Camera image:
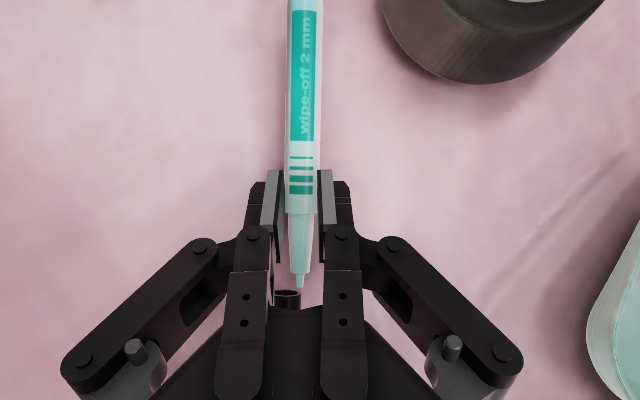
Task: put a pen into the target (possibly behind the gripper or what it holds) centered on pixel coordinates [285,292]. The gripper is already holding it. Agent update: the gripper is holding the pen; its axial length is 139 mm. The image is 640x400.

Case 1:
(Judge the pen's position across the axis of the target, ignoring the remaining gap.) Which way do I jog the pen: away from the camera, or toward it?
away
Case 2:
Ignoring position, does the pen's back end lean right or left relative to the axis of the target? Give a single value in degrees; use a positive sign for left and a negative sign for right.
+1
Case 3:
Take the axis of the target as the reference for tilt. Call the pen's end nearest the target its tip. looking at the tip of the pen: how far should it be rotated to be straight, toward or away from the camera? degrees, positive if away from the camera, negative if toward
-6°
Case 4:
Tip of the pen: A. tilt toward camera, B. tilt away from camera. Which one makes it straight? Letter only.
A
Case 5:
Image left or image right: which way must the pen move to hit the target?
Image left
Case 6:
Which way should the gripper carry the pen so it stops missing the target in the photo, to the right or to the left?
It should carry it to the left.
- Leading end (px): (299, 287)
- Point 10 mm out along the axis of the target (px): (285, 272)
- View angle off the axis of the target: 77 deg
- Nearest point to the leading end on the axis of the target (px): (285, 285)
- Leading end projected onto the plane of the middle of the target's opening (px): (299, 295)
